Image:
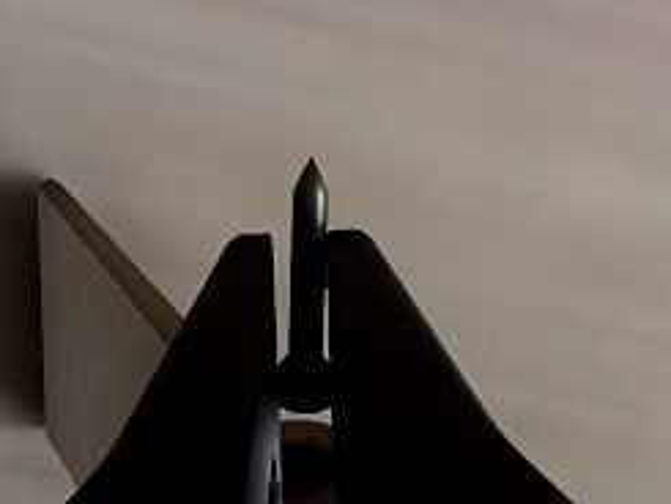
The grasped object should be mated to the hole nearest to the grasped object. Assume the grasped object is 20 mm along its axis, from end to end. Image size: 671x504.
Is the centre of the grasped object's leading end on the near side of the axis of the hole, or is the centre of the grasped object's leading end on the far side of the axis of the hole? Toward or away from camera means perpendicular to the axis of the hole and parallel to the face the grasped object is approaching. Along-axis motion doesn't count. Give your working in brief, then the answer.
Leading end at (304, 390), hole at (298, 469)
Gap along the axis ≈ 8.9 mm
Pushed straight in, it lands at (302, 486)
Its miss has a component of 16.7 px to the near side
Scale that way ≈ 8.61 px/mm
Offset = 16.7 / 8.61 = 1.9 mm
So: near side
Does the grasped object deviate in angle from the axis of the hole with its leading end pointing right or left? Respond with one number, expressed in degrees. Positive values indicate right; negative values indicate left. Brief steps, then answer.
Leading end at (304, 390)
20 mm back along its center line: (311, 155)
If it were straight, that would be at (309, 158)
The difference has a component of 2.3 px right
At about 13.32 px/mm, that's 2.3 / 13.32 = 0.2 mm
Its tail end leans asin(0.2 / 20) = 1° that way, so its leading end points left
So: -1
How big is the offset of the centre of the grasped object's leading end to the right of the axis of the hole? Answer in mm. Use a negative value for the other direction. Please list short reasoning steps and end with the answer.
Leading end at (304, 390), hole at (298, 469)
Gap along the axis ≈ 8.9 mm
Pushed straight in, it lands at (302, 486)
Its miss has a component of 4.5 px right
Scale that way ≈ 12.37 px/mm
Offset = 4.5 / 12.37 = 0.4 mm
So: 0.4
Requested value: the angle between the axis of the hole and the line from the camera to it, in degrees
51°
